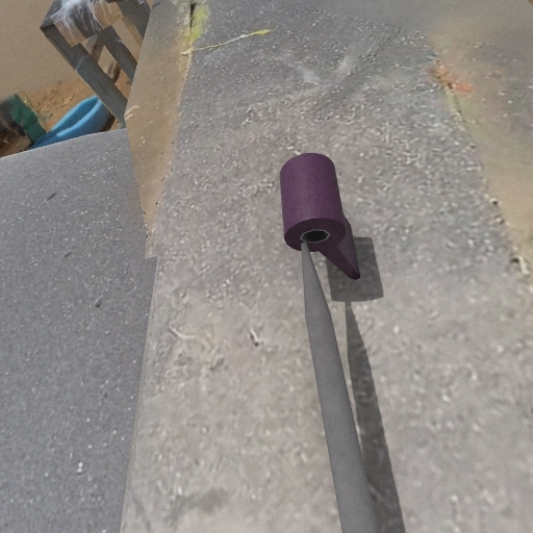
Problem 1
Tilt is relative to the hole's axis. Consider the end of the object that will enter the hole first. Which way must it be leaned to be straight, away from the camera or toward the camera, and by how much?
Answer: Away from the camera, 9°
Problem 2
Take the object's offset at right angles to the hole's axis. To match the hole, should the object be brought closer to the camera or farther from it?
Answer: Closer
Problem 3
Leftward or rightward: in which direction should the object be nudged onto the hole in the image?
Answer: Rightward
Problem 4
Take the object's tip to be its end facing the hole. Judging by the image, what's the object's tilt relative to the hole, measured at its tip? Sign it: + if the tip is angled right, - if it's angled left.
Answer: -4°
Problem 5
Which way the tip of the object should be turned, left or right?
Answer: It should be turned to the right.
